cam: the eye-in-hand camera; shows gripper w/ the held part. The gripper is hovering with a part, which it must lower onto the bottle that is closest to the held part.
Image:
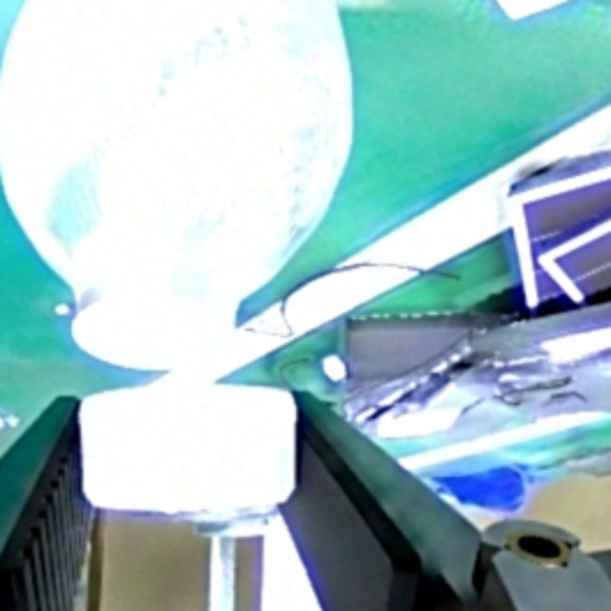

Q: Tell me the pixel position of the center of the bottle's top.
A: (153, 336)
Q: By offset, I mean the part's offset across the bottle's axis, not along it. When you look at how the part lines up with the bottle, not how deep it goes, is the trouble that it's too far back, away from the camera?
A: No
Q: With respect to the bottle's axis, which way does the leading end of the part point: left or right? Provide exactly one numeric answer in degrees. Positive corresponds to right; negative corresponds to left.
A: -4
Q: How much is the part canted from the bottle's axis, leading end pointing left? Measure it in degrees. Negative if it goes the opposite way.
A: 4
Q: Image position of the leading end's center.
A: (187, 400)
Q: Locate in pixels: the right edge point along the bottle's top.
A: (234, 340)
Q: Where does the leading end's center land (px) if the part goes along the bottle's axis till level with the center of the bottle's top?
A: (189, 322)
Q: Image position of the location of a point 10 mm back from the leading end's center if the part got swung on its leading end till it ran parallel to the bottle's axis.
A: (185, 457)
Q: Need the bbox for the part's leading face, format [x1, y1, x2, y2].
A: [81, 384, 293, 410]
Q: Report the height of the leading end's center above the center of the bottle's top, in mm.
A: 14.7
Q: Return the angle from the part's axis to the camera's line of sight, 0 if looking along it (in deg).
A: 83
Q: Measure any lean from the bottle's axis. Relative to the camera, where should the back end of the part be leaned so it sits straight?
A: Toward the camera
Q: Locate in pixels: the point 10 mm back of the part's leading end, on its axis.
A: (188, 459)
